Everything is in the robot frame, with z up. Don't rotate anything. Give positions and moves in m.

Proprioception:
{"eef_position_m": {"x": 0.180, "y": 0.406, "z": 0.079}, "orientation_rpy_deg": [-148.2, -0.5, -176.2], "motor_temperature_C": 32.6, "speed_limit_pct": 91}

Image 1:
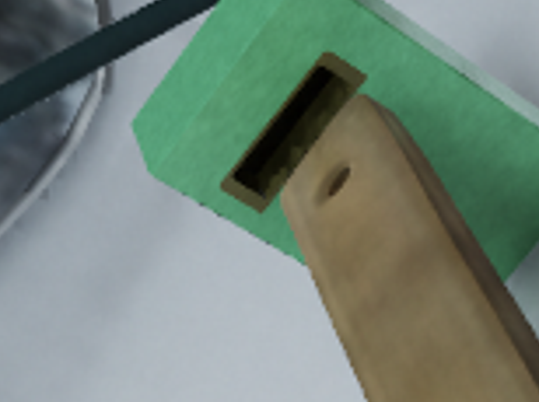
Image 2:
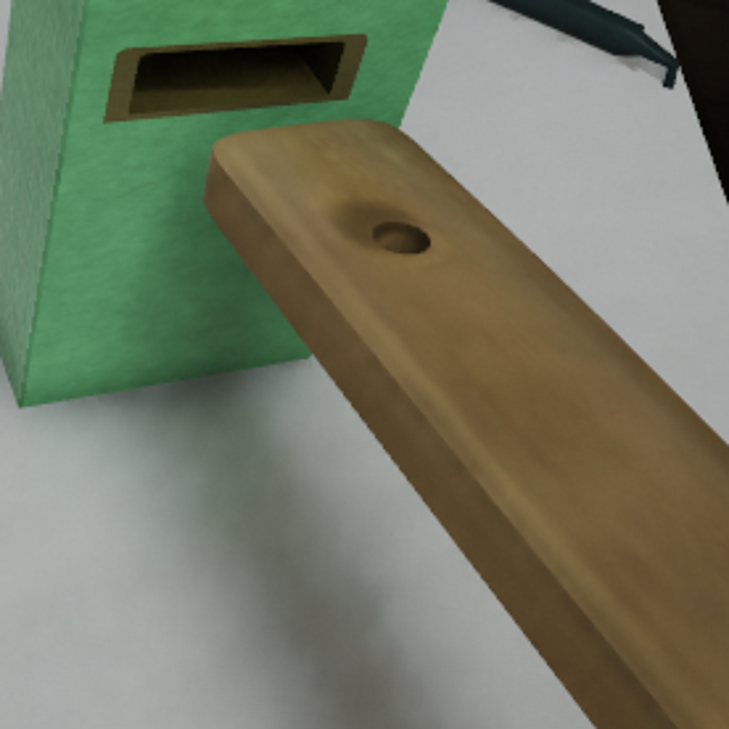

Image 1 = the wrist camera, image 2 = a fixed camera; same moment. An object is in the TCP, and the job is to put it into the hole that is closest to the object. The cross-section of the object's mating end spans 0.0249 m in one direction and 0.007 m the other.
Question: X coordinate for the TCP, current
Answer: 0.180 m
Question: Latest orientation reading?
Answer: [-148.2, -0.5, -176.2]
